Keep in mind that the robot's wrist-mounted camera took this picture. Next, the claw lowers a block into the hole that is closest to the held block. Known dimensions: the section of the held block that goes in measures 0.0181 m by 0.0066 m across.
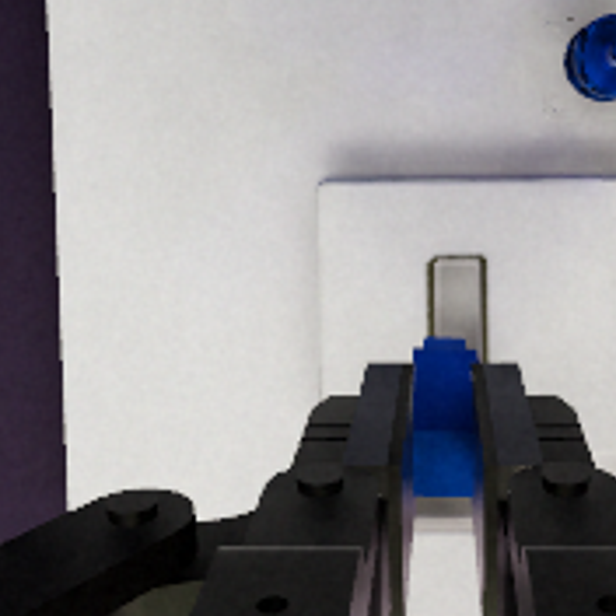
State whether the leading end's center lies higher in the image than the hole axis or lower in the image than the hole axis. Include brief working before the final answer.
Leading end at (445, 390), hole at (458, 315)
Gap along the axis ≈ 29.8 mm
Pushed straight in, it lands at (442, 358)
Its miss has a component of 42.4 px toward the bottom of the picture
Scale that way ≈ 5.41 px/mm
Offset = 42.4 / 5.41 = 7.8 mm
Final answer: Lower

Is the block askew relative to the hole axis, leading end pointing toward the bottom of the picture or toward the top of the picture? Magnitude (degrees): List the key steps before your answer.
Leading end at (445, 390)
20 mm back along its center line: (446, 445)
If it were straight, that would be at (447, 420)
The difference has a component of 25.9 px toward the bottom of the picture
At about 7.08 px/mm, that's 25.9 / 7.08 = 3.7 mm
Its rear end leans asin(3.7 / 20) = 11° that way, so its leading end points toward the top of the picture
Final answer: 11° up

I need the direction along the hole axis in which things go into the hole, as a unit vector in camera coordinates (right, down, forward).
[-0.01, -0.10, 0.99]

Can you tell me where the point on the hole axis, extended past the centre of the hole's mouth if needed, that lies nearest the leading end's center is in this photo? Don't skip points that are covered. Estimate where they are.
(463, 341)

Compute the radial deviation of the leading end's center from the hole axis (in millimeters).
8.3
